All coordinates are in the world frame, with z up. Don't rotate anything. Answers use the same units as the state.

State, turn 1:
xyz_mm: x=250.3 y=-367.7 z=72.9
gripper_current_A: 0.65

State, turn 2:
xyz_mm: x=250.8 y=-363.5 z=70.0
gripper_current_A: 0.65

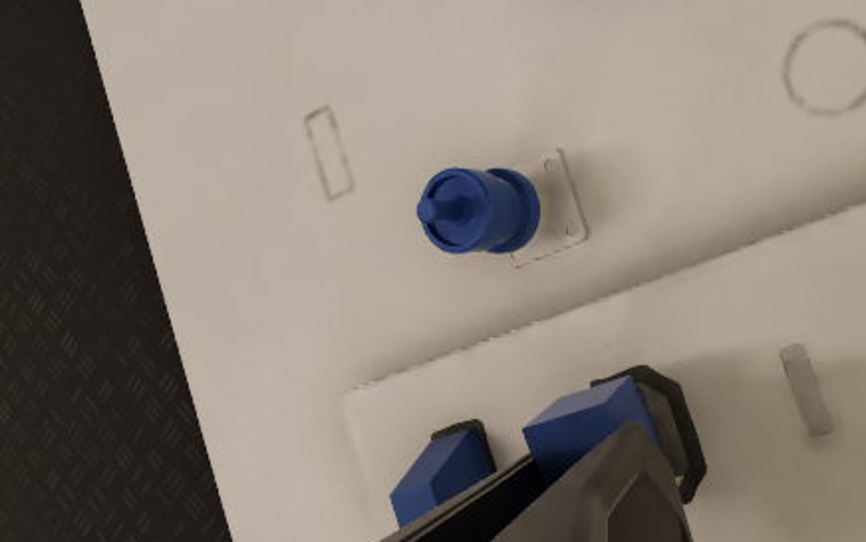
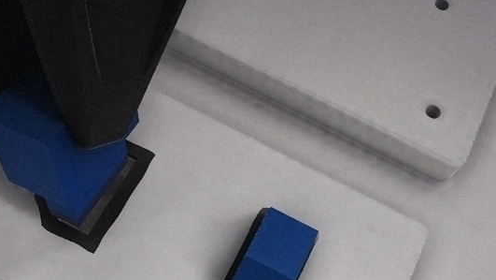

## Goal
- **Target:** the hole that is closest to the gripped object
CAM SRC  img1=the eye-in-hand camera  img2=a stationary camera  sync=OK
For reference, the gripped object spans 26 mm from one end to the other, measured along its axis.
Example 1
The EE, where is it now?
x=250.8 y=-363.5 z=70.0
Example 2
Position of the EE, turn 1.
x=250.3 y=-367.7 z=72.9
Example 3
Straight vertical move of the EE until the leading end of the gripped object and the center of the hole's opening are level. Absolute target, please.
x=250.8 y=-363.5 z=65.7
